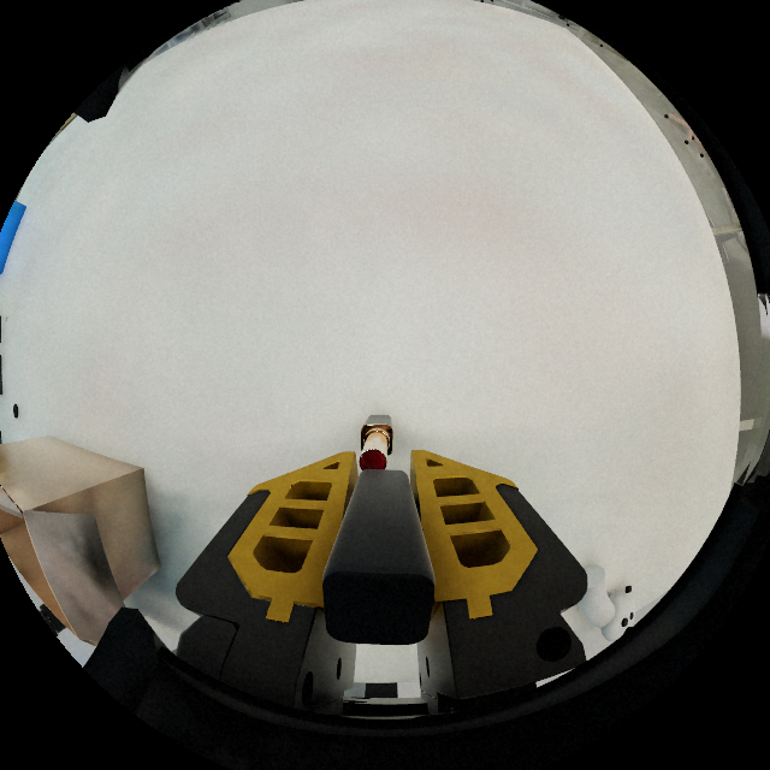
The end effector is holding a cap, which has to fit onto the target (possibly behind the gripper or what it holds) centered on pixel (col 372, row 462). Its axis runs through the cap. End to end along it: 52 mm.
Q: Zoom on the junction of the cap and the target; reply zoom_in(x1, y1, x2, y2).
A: zoom_in(310, 430, 460, 580)
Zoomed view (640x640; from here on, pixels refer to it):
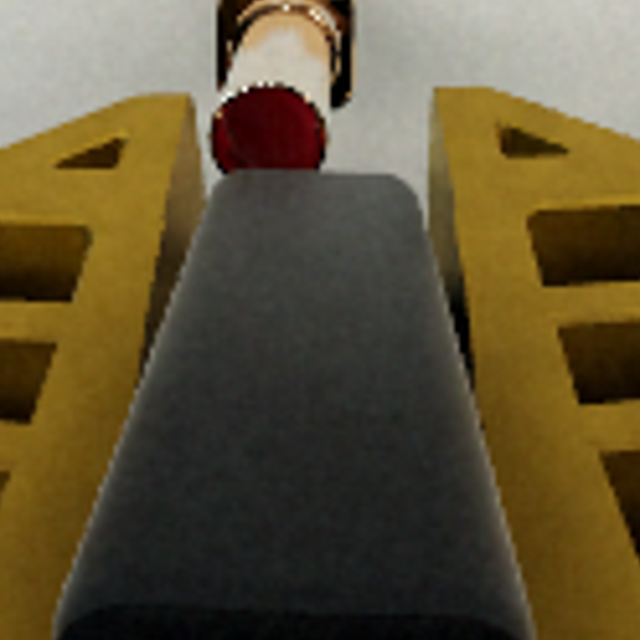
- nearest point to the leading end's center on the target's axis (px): (261, 176)
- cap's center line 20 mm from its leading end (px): (306, 387)
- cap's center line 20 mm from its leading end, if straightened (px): (307, 400)
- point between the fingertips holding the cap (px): (313, 125)
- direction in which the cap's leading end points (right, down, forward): [0.01, 0.04, 1.00]
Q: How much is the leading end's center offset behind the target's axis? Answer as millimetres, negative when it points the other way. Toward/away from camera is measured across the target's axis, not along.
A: 6.7
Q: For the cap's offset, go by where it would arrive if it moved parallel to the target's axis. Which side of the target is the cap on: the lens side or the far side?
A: the far side
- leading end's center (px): (311, 270)
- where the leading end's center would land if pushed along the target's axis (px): (313, 226)
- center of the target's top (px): (268, 139)
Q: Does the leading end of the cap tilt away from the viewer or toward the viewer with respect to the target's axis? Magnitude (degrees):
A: 2° away
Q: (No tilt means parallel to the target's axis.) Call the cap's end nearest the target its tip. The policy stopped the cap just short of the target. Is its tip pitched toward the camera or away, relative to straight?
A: Its tip is pitched away from the camera.
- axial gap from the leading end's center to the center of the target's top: 9.7 mm
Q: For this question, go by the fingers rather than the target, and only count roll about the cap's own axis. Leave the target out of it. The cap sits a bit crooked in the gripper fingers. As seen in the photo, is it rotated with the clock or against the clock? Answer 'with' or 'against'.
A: with
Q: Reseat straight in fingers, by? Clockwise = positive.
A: -3°
